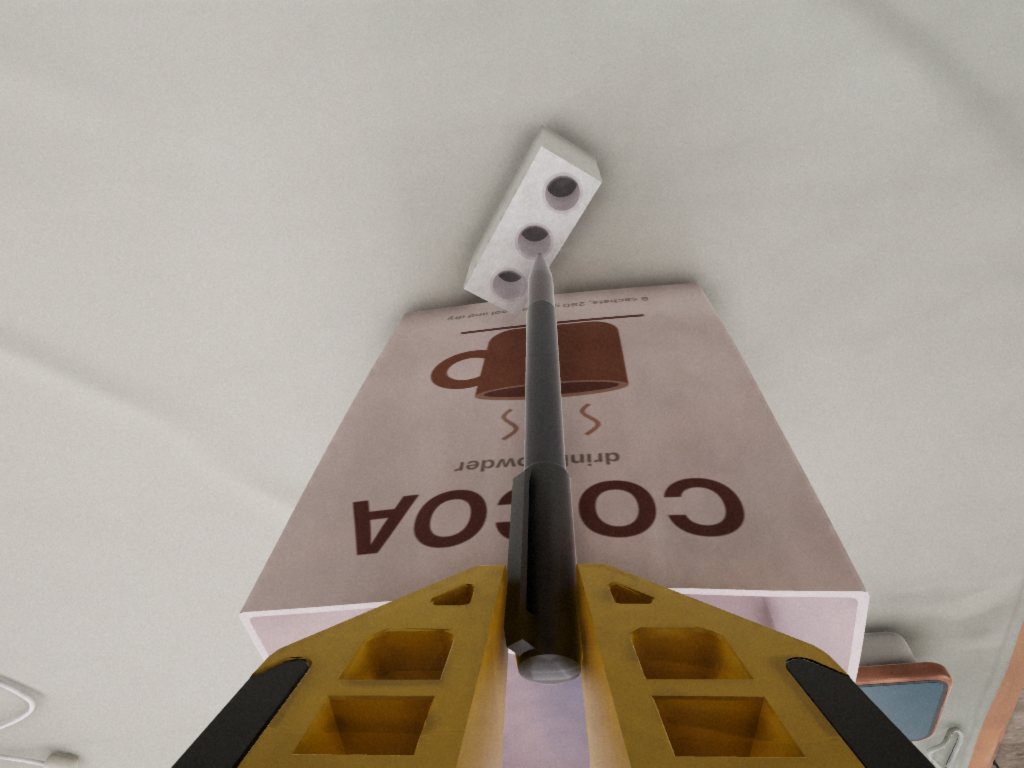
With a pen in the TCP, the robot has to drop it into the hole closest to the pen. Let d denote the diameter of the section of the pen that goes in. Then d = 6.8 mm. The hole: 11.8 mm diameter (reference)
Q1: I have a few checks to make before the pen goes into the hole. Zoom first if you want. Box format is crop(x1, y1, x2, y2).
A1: crop(490, 210, 590, 310)
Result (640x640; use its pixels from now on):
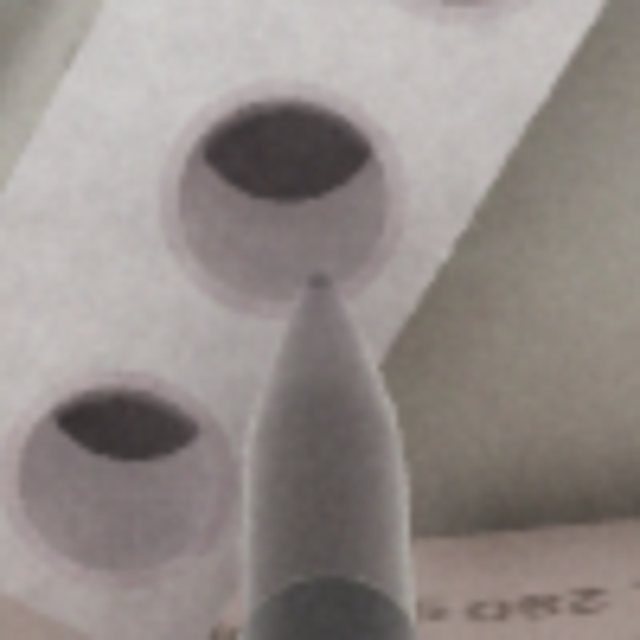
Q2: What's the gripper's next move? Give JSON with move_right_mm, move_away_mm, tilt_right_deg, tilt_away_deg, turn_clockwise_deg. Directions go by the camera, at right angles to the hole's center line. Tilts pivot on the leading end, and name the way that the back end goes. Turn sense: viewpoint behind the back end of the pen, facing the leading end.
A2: {"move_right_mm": -2.2, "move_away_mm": -2.4, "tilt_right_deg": -1, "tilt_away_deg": -4, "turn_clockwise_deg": 0}
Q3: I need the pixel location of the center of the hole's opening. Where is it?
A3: [282, 202]
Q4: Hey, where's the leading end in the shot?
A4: [319, 273]
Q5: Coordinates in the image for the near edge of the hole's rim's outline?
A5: [286, 97]
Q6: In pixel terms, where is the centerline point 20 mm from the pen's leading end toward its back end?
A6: [322, 439]
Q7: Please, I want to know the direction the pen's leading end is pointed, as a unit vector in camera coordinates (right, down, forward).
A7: [0.03, -0.61, 0.79]
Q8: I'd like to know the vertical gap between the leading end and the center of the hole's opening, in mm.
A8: 4.5
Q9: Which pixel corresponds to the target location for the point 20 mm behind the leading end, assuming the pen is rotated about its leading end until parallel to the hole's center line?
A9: [316, 415]
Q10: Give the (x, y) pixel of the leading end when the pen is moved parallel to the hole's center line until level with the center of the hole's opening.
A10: [320, 244]
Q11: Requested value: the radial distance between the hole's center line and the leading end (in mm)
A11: 3.3
